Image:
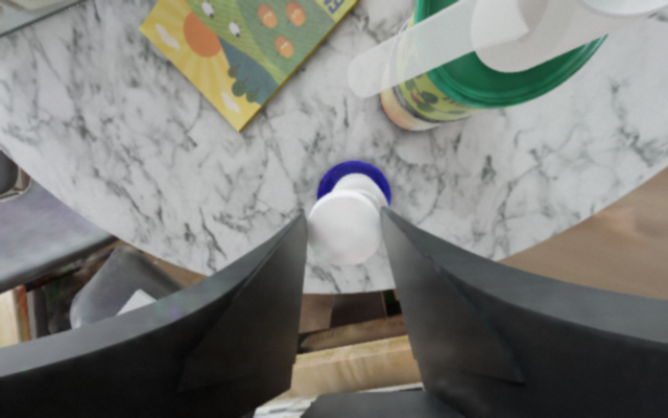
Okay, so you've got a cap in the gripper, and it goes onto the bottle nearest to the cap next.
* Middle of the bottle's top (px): (356, 219)
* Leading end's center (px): (344, 224)
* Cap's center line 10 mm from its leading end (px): (344, 230)
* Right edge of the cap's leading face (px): (379, 225)
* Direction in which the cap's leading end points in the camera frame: [0.02, -0.31, 0.95]
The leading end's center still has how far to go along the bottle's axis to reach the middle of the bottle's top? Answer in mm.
Can't tell exactly at this size: roughly 2 to 19 mm. A closer look would help.
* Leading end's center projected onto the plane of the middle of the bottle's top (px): (345, 217)
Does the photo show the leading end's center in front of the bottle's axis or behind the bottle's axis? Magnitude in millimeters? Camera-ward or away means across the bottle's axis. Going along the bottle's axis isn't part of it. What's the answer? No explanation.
In front, 1.3 mm
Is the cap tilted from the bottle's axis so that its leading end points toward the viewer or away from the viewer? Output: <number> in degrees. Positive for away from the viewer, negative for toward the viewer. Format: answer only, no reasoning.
-3.6
